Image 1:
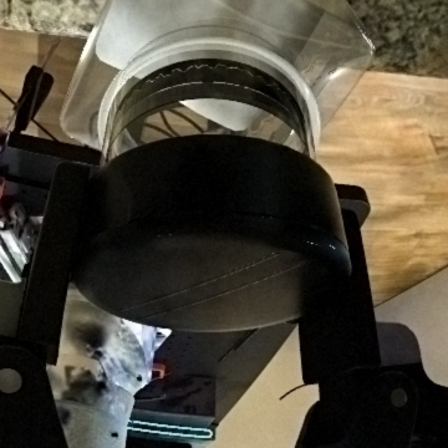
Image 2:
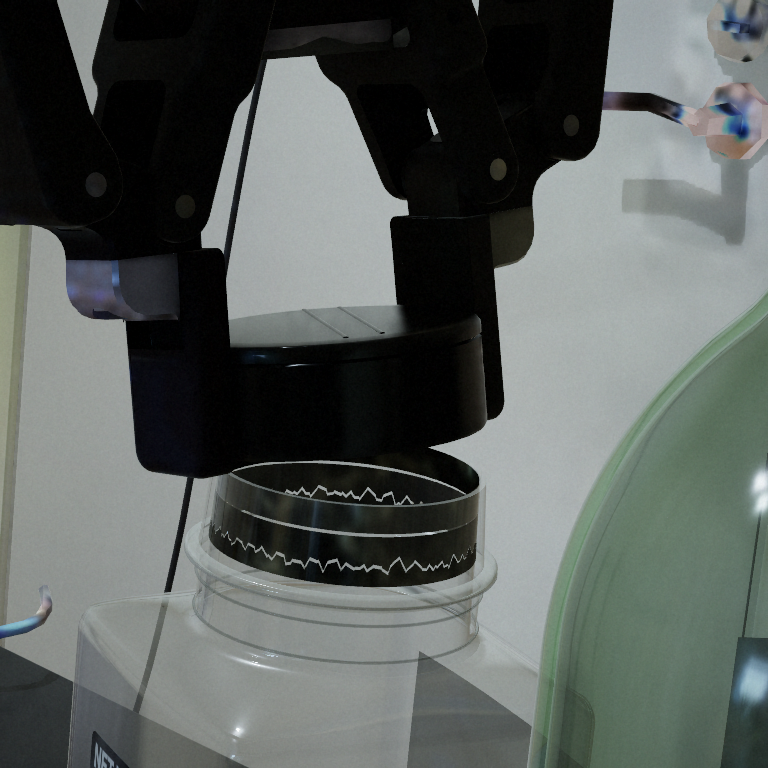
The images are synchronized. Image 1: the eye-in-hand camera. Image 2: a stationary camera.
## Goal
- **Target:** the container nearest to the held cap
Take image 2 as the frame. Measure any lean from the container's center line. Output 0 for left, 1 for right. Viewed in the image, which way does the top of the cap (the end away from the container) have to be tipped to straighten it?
1

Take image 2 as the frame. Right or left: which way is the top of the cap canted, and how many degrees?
Left, 10 degrees

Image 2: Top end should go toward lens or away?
toward

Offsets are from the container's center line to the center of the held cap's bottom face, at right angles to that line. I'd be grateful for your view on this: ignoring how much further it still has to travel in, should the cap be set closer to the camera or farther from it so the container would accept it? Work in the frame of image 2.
closer

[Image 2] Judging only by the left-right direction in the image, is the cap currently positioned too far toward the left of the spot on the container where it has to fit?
Yes

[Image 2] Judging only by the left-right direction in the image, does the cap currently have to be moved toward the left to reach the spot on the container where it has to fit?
No
